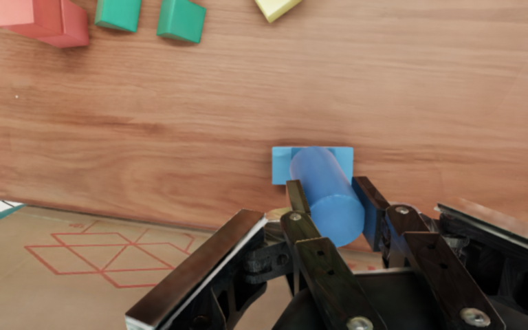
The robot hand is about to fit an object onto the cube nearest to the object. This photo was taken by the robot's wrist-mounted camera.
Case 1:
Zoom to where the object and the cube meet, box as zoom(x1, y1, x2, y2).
zoom(240, 110, 370, 240)
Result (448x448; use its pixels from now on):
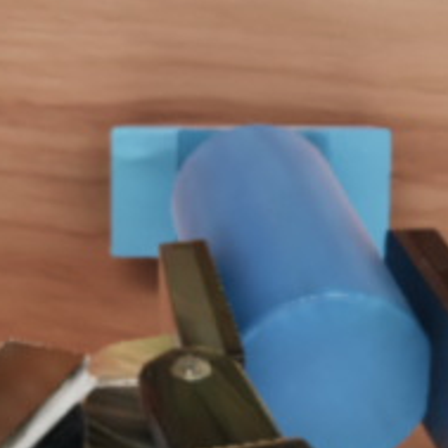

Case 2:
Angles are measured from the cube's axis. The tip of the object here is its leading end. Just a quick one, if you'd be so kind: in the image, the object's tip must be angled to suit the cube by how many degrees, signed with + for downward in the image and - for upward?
+20.5°

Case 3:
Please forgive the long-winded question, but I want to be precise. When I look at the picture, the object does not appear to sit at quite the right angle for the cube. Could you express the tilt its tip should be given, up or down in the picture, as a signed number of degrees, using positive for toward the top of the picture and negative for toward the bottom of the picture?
-20.5°

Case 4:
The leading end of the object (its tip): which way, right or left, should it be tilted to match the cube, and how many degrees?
Right, 8.1°

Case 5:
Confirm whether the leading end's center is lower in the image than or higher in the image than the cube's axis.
Higher

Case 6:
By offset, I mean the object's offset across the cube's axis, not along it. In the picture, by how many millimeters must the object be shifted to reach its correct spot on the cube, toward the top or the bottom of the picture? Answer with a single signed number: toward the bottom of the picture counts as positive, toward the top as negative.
+3 mm

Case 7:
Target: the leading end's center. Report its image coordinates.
(251, 198)

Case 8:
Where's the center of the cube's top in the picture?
(251, 209)

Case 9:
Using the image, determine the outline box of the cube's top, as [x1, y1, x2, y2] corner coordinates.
[173, 127, 332, 290]

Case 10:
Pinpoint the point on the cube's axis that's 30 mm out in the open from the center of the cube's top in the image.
(257, 224)

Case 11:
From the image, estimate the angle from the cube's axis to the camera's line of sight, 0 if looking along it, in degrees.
5.2 deg

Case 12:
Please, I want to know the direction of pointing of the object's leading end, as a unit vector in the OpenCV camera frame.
[-0.03, -0.41, 0.91]

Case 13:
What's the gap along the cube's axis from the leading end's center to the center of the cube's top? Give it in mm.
Unclear from nearly end-on: about 0 to 22 mm. A side view would help.

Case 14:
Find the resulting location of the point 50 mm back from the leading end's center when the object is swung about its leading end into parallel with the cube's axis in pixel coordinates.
(261, 225)

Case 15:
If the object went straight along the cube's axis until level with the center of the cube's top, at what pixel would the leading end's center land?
(250, 195)
